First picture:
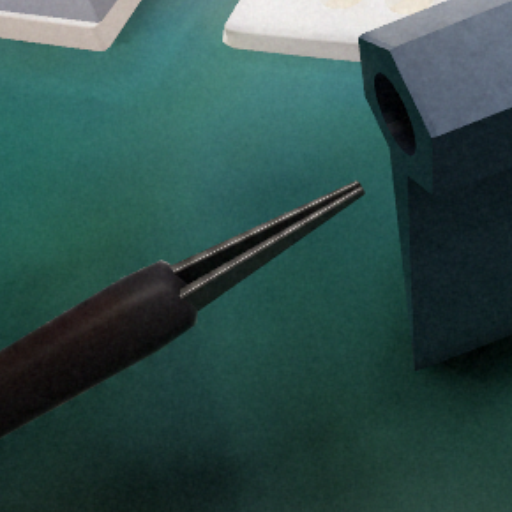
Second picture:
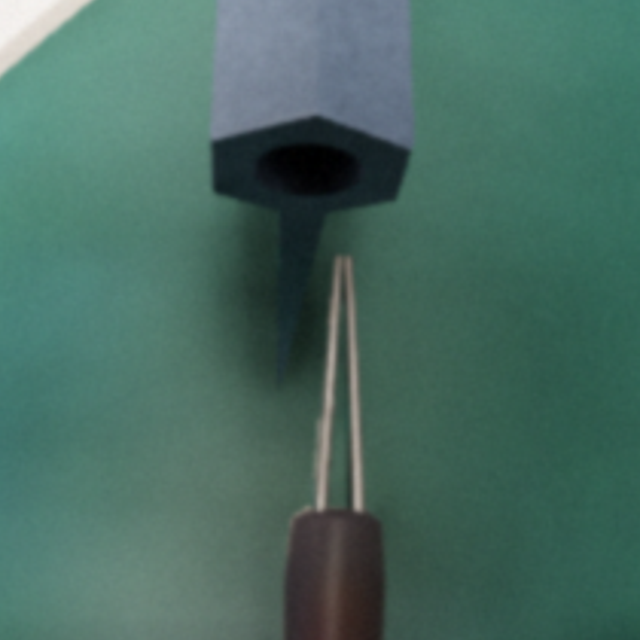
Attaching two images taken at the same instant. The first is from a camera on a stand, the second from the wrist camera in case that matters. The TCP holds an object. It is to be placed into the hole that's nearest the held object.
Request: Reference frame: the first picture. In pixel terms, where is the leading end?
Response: (362, 186)
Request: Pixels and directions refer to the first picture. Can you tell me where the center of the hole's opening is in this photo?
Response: (394, 114)
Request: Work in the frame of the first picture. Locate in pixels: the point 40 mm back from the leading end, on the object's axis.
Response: (54, 363)
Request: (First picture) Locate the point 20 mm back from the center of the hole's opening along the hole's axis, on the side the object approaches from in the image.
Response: (212, 185)
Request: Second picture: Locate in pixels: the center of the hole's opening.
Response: (308, 171)
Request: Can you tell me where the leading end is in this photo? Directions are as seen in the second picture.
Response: (343, 255)
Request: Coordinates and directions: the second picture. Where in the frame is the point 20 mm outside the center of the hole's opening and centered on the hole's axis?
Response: (304, 394)
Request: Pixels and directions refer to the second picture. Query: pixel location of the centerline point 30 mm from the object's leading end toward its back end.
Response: (334, 600)
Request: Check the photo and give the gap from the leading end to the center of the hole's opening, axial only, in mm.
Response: 5.5 mm
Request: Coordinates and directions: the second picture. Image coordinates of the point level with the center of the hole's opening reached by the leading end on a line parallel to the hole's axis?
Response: (344, 199)
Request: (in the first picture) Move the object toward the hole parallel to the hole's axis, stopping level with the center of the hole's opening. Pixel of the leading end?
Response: (411, 167)
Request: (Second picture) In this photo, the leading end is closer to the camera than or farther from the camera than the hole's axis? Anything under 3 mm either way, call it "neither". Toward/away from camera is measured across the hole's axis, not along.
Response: Farther
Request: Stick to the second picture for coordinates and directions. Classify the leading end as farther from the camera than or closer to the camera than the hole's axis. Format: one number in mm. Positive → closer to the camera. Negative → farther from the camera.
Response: -5.2
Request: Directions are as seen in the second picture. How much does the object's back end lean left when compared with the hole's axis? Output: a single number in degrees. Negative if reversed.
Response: 1
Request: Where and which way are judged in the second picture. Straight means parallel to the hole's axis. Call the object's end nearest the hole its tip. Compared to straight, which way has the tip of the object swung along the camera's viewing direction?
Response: Toward the camera
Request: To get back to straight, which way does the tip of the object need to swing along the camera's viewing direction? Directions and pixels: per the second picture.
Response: Away from the camera
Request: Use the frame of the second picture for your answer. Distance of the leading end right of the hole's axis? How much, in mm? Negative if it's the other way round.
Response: 3.0
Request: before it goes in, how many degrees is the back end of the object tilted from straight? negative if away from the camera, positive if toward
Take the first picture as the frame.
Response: -11°
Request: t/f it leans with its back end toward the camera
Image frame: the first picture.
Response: false
